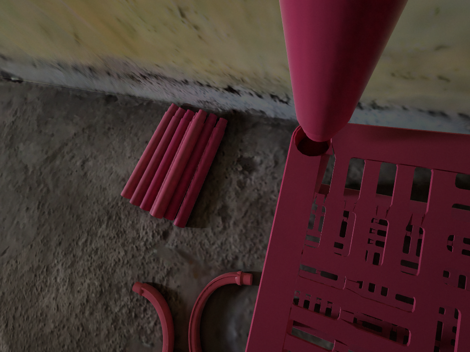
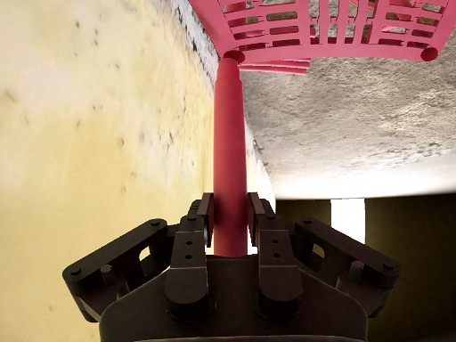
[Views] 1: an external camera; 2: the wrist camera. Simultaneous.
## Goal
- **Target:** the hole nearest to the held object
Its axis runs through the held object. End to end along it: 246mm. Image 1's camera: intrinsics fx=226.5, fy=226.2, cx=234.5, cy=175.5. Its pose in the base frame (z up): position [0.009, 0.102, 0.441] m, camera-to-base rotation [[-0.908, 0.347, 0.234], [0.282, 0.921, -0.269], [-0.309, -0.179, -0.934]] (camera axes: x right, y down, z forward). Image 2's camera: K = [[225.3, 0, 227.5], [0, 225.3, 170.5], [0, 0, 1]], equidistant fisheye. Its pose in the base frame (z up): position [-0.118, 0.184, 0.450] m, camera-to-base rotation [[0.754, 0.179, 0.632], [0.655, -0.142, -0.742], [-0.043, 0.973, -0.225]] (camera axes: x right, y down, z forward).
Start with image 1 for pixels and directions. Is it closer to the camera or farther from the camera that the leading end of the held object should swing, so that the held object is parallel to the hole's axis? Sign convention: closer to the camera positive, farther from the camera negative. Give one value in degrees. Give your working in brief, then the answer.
If it were straight, the held object would be seen about 22° from end-on
It's seen about 18° from end-on
Its tail end leans 22 - 18 = 4° closer to the camera, so its leading end points farther from the camera
Answer: 4
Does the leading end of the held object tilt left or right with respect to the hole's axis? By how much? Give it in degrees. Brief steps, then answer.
Leading end at (320, 126)
50 mm back along its center line: (327, 82)
If it were straight, that would be at (327, 73)
The difference has a component of 1.1 px right
At about 2.99 px/mm, that's 1.1 / 2.99 = 0.4 mm
Its tail end leans asin(0.4 / 50) = 0° that way
Answer: 0°
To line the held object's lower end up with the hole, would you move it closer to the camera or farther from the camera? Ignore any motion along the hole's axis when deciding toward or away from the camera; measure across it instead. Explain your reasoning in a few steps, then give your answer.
Image 1: leading end at (320, 126), hole at (312, 139)
Image 2: leading end at (227, 64), hole at (234, 57)
Let g be the gap along the axis, d the offset away from image 1's camera, and s the offset to the right in image 1
s ≈ 3.8 mm
In image 1 it looks 7.3 mm out along the axis: 0.32 g + 0.95 d - 0.04 s = 7.3
In image 2 it looks 6.8 mm out along the axis: 0.74 g + 0.27 d - 0.61 s = 6.8
Solving: g = 10.8 mm, d = 4.2 mm
Answer: closer
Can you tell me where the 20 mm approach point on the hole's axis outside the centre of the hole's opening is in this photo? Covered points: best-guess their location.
(313, 127)
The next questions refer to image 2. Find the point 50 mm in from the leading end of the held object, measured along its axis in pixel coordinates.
(228, 109)
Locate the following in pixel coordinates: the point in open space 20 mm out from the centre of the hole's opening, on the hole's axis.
(233, 73)
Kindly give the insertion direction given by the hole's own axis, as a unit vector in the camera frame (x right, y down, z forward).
[0.04, -0.97, 0.22]
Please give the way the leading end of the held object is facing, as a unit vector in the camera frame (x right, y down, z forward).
[-0.01, -0.97, 0.26]
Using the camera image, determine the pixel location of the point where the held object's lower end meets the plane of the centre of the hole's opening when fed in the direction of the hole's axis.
(228, 55)
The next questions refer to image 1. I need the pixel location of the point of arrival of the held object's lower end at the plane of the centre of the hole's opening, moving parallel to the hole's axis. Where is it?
(319, 133)
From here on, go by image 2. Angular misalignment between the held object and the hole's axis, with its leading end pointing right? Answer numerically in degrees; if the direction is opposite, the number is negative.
-3
